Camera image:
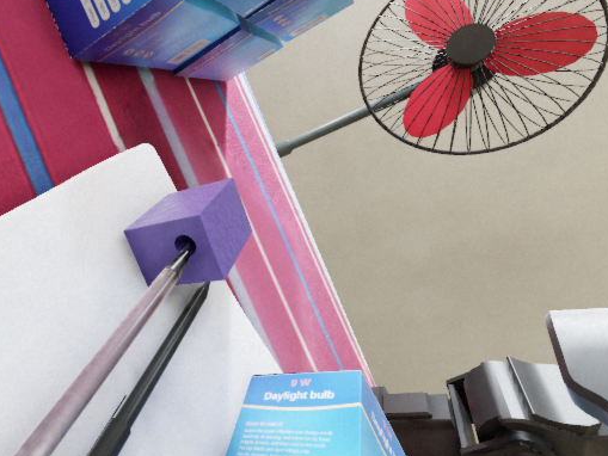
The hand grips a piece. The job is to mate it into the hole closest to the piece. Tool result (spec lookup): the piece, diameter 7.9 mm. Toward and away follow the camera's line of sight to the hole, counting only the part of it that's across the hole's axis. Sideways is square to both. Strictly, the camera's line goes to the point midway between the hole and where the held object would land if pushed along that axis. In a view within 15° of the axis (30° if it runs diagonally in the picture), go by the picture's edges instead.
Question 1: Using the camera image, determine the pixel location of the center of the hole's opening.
(185, 245)
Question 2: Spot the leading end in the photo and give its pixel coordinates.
(187, 252)
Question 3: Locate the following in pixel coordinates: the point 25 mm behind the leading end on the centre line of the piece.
(160, 287)
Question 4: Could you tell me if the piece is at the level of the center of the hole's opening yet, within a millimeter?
Yes
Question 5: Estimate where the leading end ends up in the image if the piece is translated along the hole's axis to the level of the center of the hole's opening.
(187, 252)
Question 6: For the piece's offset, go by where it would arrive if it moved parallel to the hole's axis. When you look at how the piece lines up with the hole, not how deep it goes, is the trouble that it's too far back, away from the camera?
Yes
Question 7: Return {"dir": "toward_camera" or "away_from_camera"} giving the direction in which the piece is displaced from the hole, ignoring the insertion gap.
{"dir": "away_from_camera"}
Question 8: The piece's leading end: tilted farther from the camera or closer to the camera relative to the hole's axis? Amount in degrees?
4 deg closer
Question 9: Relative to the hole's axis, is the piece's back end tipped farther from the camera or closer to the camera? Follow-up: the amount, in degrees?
4 deg farther
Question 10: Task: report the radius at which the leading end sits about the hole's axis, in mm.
3
